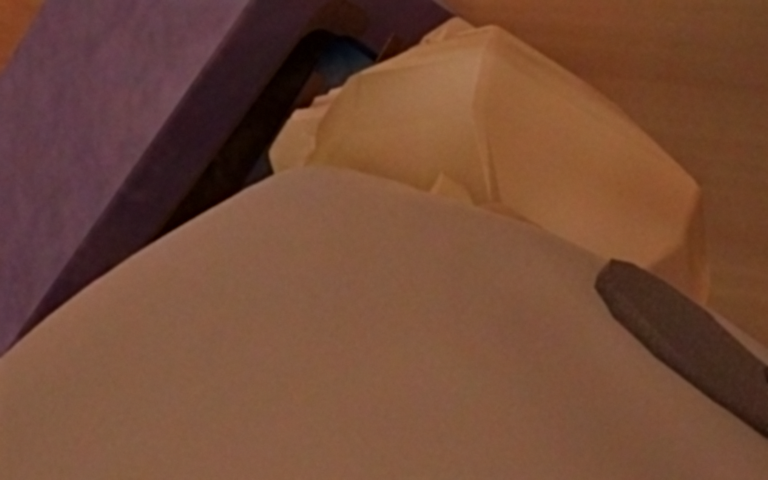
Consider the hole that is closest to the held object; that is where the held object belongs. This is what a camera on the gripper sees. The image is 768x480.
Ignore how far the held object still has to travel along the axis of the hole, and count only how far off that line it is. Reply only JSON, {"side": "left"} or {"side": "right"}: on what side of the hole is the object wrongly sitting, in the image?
{"side": "right"}

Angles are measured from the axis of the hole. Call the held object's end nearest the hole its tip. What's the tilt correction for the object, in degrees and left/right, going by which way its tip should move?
7.8° right

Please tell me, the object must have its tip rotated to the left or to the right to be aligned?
To the right.

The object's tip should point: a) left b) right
b

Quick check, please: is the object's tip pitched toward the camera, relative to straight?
Yes

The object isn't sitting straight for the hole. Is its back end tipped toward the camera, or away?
Away

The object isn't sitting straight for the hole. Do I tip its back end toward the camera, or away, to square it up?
Toward

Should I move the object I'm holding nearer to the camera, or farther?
I should move it farther.
